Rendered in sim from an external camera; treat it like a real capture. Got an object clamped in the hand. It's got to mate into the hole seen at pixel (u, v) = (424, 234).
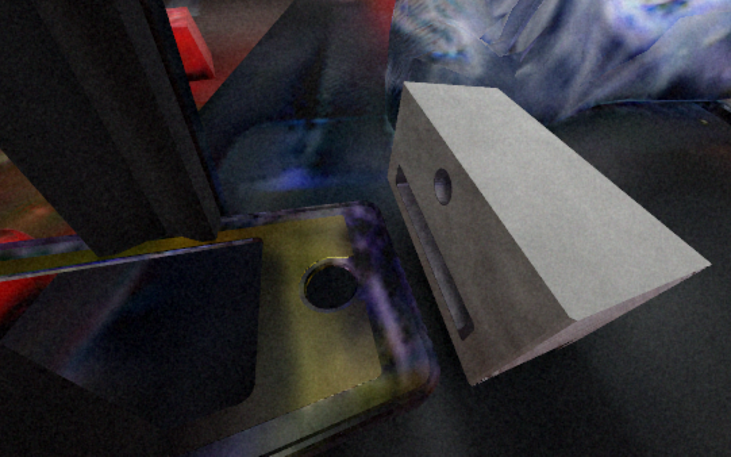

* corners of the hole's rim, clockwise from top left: (400,167), (470,318), (458,332), (396,185)
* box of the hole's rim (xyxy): [396, 167, 470, 332]
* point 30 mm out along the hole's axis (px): (321,253)
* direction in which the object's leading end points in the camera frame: [0.91, -0.10, 0.39]
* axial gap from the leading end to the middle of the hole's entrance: 11.8 mm
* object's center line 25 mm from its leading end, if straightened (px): (293,297)
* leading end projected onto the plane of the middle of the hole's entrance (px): (441,263)

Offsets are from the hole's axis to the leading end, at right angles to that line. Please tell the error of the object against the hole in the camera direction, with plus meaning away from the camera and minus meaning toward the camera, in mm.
-8.3 mm

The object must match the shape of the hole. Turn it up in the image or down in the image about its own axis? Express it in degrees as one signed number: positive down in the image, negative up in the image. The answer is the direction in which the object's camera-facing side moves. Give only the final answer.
+5

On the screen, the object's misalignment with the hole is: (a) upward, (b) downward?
(b) downward

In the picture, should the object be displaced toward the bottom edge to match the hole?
No

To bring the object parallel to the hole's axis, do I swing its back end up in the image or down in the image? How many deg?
1° up
